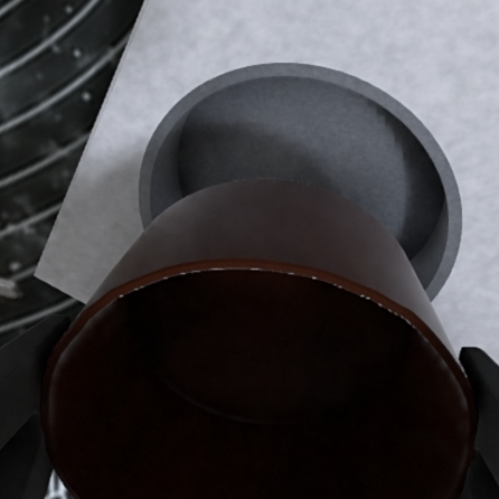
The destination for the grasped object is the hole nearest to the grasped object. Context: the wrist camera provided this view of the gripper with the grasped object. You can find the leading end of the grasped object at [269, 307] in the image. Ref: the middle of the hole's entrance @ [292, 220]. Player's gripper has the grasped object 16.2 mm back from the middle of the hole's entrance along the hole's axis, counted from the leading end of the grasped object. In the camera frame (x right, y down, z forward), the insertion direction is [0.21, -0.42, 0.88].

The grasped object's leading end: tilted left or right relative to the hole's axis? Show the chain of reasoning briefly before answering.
Leading end at [269, 307]
30 mm back along its center line: [255, 433]
If it were straight, that would be at [227, 431]
The difference has a component of 27.4 px right
At about 6.77 px/mm, that's 27.4 / 6.77 = 4.0 mm
Its rear end leans asin(4.0 / 30) = 8° that way, so its leading end points left
Final answer: Left

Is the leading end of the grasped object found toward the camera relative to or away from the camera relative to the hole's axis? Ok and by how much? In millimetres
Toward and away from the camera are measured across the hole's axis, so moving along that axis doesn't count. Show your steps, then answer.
Leading end at [269, 307], hole at [292, 220]
Gap along the axis ≈ 16.2 mm
Pushed straight in, it lands at [284, 260]
Its miss has a component of 39.6 px away from the camera
Scale that way ≈ 4.05 px/mm
Offset = 39.6 / 4.05 = 9.8 mm
Final answer: 9.8 mm away

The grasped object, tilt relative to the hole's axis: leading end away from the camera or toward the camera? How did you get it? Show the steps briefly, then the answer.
Leading end at [269, 307]
30 mm back along its center line: [255, 433]
If it were straight, that would be at [227, 431]
The difference has a component of 5.7 px toward the camera
At about 4.71 px/mm, that's 5.7 / 4.71 = 1.2 mm
Its rear end leans asin(1.2 / 30) = 2° that way, so its leading end points away from the camera
Final answer: Away

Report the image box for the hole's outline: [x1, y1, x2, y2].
[150, 76, 447, 340]

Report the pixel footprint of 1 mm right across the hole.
4.9

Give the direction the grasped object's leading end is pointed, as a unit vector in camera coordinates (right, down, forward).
[0.07, -0.43, 0.90]

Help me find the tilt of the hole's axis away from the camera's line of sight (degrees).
32
